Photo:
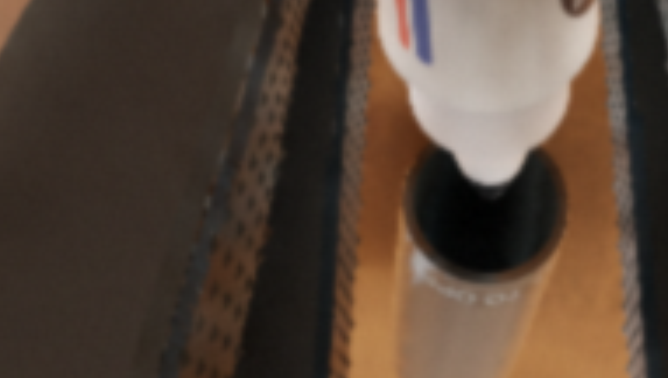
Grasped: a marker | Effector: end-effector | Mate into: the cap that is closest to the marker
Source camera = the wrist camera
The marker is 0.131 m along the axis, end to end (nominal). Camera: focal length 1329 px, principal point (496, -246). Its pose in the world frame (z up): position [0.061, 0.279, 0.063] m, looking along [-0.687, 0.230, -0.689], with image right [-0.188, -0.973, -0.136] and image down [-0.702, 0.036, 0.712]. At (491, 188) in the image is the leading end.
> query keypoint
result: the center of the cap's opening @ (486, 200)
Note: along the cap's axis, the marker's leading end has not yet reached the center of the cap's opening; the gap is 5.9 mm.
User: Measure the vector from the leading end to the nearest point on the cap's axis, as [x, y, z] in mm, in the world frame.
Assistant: [0.0, 0.1, -1.6]

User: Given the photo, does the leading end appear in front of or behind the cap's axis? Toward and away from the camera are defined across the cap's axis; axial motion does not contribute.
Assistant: In front

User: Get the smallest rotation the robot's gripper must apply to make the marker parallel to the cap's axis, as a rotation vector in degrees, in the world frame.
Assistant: [0, 0, -6]

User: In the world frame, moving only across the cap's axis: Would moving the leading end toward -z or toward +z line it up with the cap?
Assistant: -z

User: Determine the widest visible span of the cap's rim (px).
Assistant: 147

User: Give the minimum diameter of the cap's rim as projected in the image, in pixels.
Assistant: 138

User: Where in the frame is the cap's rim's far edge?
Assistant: (501, 135)

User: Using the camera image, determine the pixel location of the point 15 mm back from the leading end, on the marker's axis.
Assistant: (489, 101)

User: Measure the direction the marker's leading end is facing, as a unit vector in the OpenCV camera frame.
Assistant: [0.00, 0.69, 0.72]

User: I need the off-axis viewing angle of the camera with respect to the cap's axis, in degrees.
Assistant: 25

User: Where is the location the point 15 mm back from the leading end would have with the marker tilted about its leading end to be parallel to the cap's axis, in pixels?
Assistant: (510, 104)

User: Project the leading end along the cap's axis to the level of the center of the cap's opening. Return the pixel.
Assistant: (484, 216)
